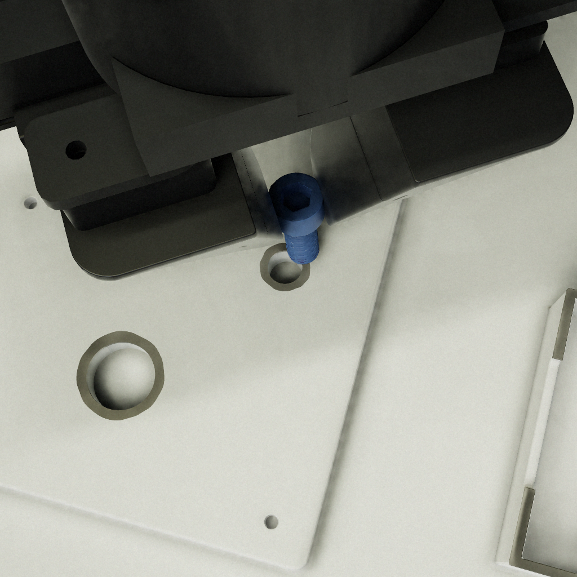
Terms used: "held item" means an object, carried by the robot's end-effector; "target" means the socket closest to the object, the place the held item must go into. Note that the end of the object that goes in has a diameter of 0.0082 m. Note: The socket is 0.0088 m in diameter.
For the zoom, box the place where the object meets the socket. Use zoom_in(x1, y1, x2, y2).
zoom_in(220, 190, 350, 320)
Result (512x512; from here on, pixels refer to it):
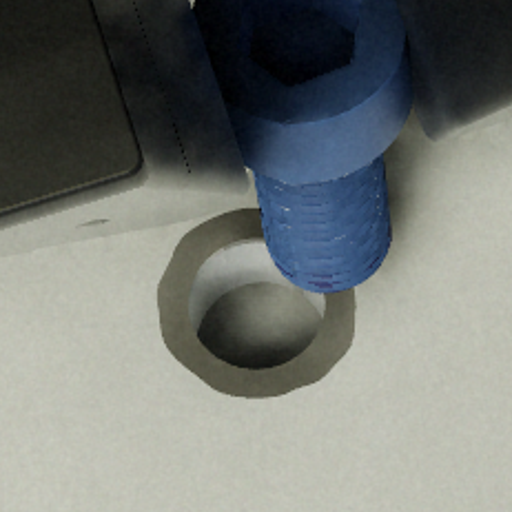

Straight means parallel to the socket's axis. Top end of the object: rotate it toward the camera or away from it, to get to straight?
Toward

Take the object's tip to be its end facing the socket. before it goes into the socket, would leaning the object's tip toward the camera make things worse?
yes

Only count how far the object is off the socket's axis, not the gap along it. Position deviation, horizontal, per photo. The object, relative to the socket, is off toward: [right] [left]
Right

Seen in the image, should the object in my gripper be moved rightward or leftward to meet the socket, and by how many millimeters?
Leftward, 5.0 mm

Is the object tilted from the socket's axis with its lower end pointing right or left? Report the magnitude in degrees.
right, 2 deg

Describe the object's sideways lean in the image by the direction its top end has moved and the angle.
Left, 2°

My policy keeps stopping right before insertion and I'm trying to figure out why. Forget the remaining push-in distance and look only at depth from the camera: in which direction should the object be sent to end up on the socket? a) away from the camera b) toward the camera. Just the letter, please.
b
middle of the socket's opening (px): (256, 303)
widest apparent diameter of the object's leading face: 128 px
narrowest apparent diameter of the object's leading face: 114 px
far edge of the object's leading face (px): (322, 177)
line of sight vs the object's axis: 26 deg
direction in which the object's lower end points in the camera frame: [0.07, 0.39, 0.92]

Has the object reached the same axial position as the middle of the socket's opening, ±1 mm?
yes
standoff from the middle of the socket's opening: 1.0 mm
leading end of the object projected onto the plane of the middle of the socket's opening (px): (328, 239)
